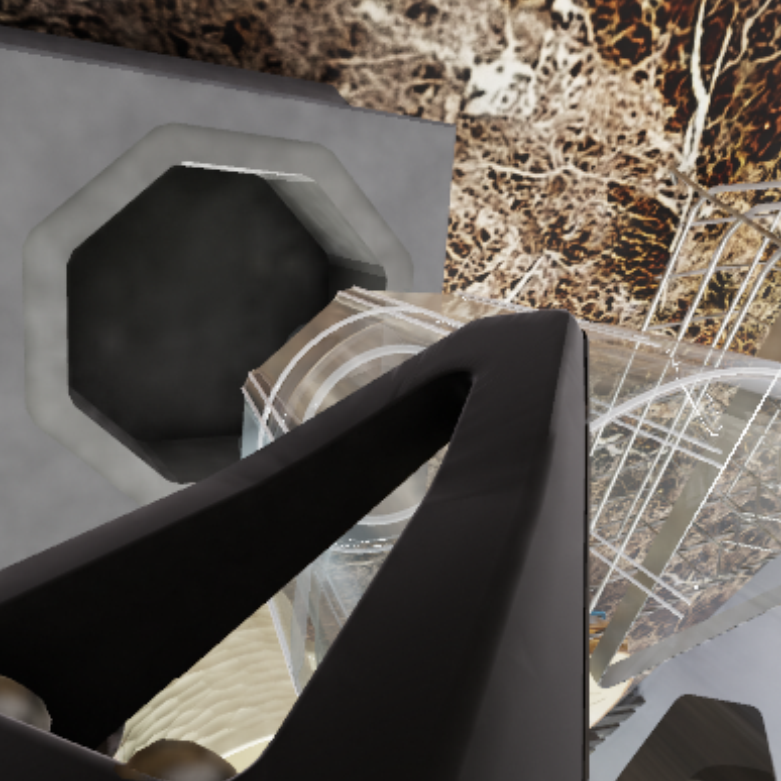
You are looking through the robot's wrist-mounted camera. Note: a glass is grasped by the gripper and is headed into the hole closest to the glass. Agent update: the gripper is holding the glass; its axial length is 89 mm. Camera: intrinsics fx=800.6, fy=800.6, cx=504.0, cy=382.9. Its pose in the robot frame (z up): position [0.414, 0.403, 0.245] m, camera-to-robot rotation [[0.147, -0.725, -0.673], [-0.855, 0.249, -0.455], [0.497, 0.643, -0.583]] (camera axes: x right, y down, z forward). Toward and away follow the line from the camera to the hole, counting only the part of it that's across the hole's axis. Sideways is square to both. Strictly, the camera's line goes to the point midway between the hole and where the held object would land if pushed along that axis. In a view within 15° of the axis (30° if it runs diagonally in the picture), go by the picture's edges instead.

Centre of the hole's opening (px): (243, 329)
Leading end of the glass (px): (389, 433)
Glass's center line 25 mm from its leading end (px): (441, 480)
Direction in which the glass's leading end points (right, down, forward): [-0.51, -0.30, 0.80]
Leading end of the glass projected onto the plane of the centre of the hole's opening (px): (318, 393)

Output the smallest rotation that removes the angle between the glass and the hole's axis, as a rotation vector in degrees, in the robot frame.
[5, 4, -2]

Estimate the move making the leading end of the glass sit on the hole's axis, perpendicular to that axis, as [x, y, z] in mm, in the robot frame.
[18.5, 14.9, -8.0]

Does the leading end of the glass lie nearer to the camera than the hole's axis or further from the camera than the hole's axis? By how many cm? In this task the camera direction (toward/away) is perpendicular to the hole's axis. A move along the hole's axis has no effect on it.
2.46 cm further

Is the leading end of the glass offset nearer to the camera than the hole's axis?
No

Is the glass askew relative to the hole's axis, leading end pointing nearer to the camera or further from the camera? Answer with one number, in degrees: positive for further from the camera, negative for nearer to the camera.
1

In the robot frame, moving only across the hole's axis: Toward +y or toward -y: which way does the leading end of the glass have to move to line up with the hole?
+y

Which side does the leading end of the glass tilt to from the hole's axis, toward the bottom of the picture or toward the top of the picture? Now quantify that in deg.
6 deg up

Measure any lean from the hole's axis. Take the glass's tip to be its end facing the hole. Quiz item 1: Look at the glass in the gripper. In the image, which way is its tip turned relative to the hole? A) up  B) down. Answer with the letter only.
A
